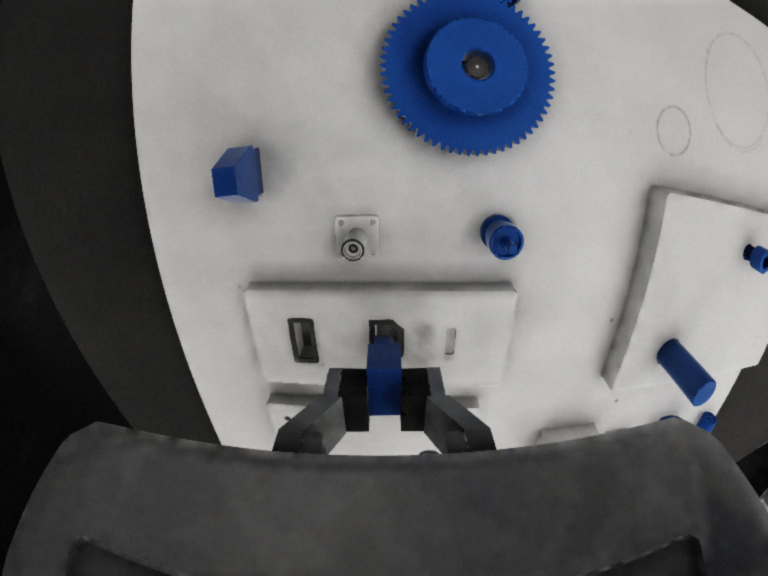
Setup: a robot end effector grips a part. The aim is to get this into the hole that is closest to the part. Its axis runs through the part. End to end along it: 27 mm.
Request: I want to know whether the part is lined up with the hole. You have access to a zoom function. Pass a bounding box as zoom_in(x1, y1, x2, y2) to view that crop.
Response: zoom_in(340, 320, 450, 430)
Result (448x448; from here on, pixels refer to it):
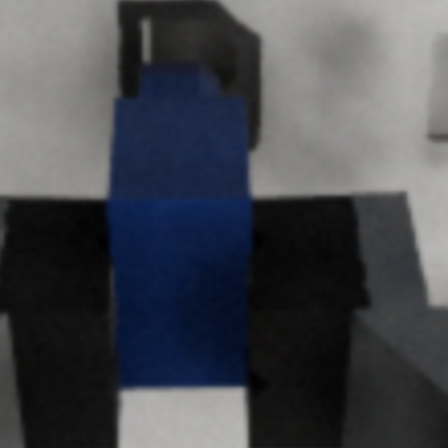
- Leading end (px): (182, 133)
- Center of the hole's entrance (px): (189, 93)
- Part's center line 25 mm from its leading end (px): (182, 284)
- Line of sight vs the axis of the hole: 34.5°
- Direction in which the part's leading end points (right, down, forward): [0.00, -0.37, 0.93]
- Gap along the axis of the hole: 7.2 mm
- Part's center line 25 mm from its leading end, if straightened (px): (171, 299)
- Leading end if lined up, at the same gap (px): (187, 132)
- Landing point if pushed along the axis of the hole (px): (184, 94)
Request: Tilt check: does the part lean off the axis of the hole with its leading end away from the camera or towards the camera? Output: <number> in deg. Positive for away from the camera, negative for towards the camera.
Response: 4.0
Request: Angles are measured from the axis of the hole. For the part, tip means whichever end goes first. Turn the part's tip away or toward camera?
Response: toward
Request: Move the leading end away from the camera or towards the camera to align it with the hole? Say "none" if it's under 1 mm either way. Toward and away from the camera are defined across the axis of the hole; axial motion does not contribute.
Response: none
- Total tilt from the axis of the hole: 4.5°
